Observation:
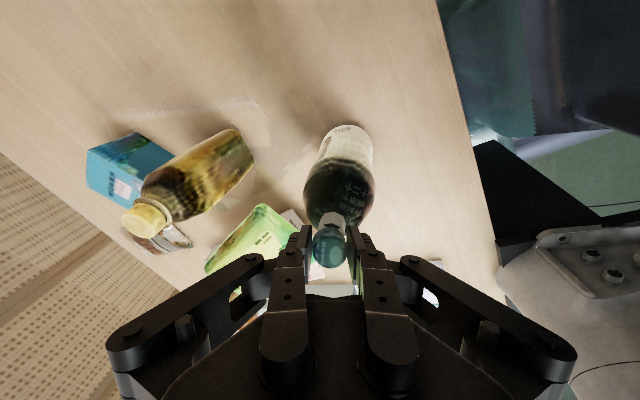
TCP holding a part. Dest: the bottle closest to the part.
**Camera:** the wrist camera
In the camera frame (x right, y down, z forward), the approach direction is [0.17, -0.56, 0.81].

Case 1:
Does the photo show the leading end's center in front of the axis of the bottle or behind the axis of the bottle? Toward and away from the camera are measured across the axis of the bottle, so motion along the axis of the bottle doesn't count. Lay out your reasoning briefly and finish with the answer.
Leading end at [329, 243], bottle at [331, 231]
Gap along the axis ≈ 10.0 mm
Pushed straight on, it lands at [330, 233]
Its miss has a component of 1.7 px away from the viewer
Scale that way ≈ 1.0 px/mm
Offset = 1.7 / 1.0 = 1.7 mm
Answer: behind
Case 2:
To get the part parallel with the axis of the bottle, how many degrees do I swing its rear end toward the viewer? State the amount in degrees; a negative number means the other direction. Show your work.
If it were straight, the part would be seen about 46° from end-on
It's seen about 25° from end-on
Its rear end leans 46 - 25 = 21° toward the viewer, so its leading end points away from the viewer
Answer: -21
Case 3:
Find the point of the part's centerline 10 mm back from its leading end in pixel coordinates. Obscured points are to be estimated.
[329, 249]
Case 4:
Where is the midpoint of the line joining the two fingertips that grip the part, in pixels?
[329, 242]
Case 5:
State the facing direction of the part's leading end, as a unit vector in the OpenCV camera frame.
[0.00, -0.24, 0.97]
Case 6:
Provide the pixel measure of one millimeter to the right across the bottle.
1.4
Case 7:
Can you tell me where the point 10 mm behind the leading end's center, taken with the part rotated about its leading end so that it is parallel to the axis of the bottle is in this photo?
[327, 253]
